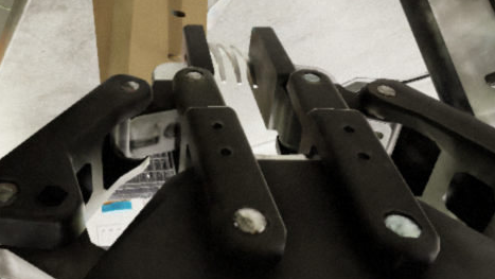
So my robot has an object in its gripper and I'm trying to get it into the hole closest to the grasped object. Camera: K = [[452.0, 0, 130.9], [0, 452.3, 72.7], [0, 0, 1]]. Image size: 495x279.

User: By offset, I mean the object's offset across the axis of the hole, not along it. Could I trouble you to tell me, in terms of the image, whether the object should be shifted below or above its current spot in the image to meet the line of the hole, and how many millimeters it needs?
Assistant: Above, 1.8 mm

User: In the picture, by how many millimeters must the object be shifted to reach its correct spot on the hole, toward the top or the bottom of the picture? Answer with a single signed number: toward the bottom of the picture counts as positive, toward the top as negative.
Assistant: -1.8 mm

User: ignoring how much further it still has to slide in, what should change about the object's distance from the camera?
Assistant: make it farther

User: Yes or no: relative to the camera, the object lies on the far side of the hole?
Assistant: No

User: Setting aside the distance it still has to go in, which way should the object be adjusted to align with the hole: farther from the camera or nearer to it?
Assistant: Farther

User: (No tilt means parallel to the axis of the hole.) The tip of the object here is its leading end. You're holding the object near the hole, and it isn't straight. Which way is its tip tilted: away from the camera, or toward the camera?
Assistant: away
